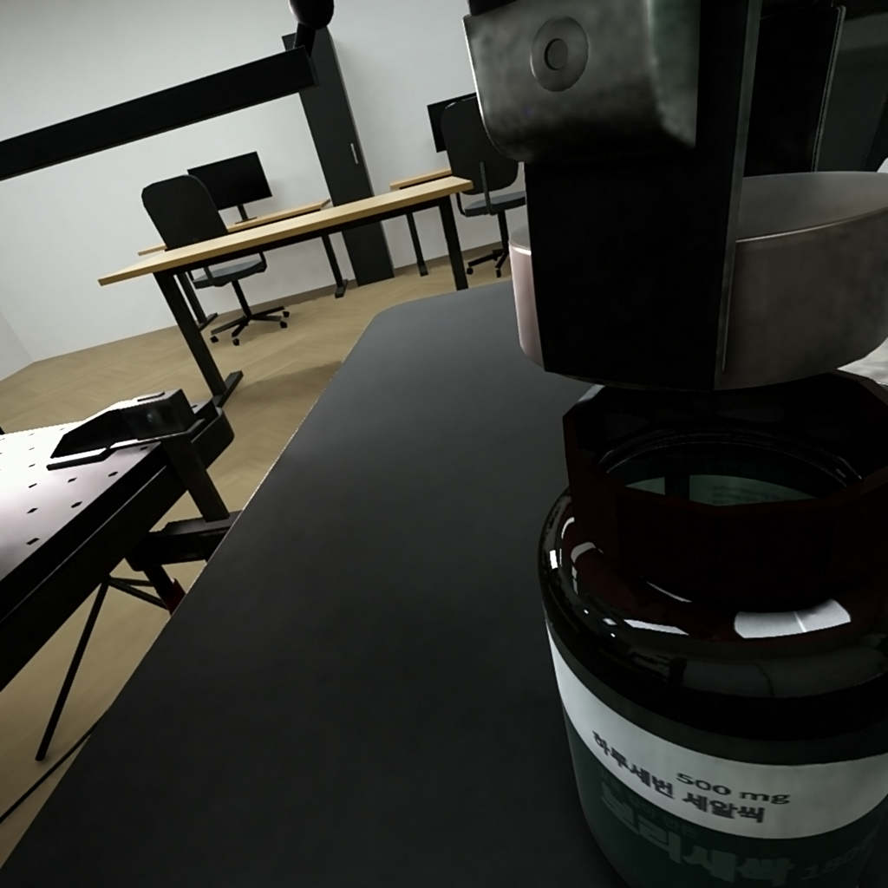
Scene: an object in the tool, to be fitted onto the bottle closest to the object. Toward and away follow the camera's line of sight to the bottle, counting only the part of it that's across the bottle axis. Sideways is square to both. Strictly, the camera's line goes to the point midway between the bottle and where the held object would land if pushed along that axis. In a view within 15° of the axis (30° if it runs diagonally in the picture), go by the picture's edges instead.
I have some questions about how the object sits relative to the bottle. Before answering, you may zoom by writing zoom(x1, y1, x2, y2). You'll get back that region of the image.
zoom(338, 40, 888, 590)
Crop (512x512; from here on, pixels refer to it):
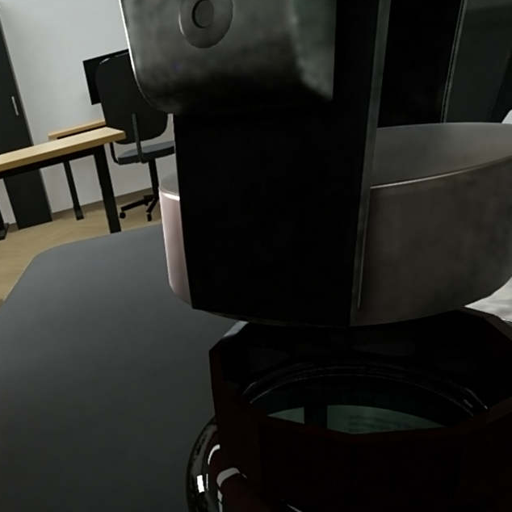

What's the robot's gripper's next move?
Tilt the object's upper end 3° to the left, pivoting on its leading end. Shift the object 5.3 mm to the right and 12.9 mm toward the viewer. Then guide it straight on.
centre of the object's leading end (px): [320, 262]
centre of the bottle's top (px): [353, 350]
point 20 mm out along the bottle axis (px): [357, 232]
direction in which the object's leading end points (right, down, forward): [0.17, 0.86, 0.49]
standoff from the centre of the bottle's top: 11.1 mm
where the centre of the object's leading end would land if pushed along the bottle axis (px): [320, 317]
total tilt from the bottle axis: 3°
